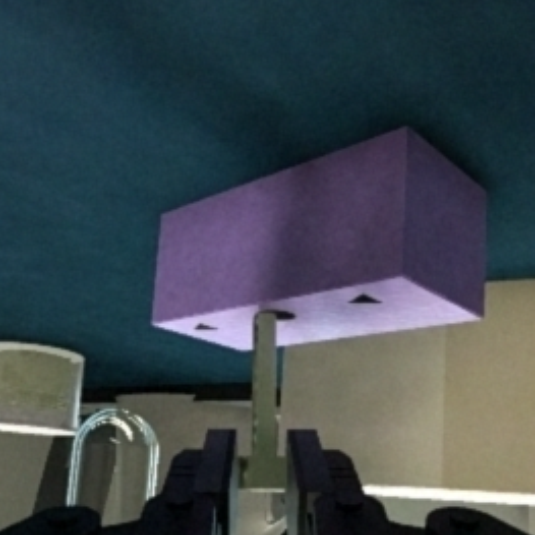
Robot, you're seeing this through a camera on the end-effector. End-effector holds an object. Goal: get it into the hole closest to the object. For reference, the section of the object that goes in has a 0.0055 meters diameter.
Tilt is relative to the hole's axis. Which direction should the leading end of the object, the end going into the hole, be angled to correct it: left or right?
right
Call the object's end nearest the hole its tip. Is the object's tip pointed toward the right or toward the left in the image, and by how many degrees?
Toward the left, 3.2°
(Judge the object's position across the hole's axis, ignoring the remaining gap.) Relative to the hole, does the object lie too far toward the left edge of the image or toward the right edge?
It lies too far toward the left edge.
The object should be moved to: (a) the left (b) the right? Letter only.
b
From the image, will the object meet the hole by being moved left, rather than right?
No
